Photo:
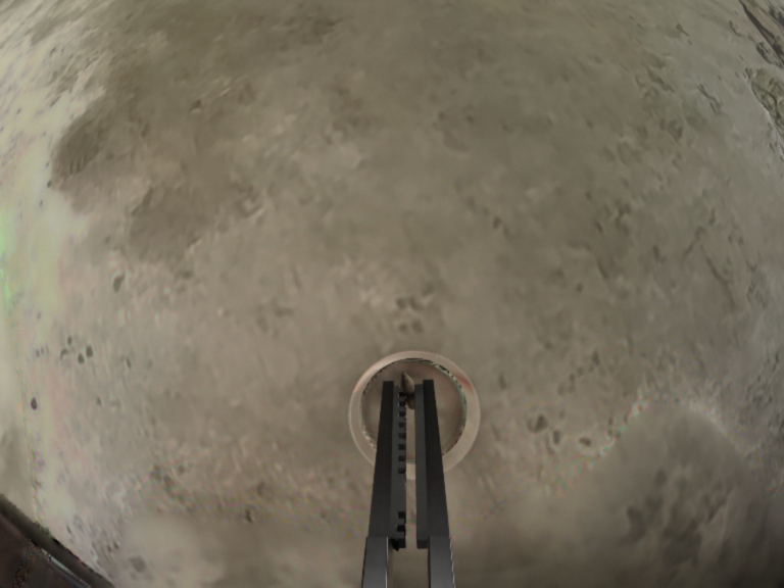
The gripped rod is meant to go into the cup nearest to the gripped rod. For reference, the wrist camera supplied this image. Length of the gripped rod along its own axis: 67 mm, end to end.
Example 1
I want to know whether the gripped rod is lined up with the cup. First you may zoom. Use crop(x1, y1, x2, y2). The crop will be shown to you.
crop(270, 250, 560, 540)
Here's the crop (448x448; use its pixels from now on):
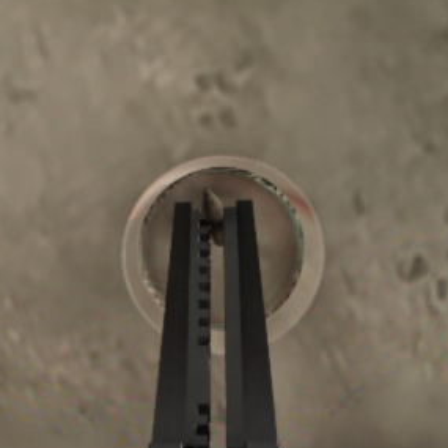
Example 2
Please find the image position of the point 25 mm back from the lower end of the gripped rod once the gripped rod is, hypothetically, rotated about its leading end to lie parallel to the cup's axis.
(222, 244)
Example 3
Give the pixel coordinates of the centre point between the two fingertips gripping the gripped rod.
(214, 221)
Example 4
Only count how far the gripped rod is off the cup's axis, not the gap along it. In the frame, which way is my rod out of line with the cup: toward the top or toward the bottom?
top
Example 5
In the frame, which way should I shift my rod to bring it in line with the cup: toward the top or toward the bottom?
bottom
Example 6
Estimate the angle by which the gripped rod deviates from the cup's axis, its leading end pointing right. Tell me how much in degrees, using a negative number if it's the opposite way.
3
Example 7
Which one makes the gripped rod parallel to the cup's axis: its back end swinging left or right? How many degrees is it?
3° right
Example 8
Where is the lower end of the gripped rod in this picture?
(221, 239)
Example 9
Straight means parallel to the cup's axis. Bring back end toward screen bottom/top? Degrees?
Toward screen bottom, 10°
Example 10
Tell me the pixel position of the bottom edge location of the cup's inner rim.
(223, 351)
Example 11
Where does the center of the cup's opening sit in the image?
(223, 255)
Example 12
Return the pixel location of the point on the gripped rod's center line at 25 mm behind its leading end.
(217, 225)
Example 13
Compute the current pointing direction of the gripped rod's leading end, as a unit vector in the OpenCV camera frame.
[0.09, 0.41, 0.91]
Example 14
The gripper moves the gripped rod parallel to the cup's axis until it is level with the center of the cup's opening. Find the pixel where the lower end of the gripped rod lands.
(220, 239)
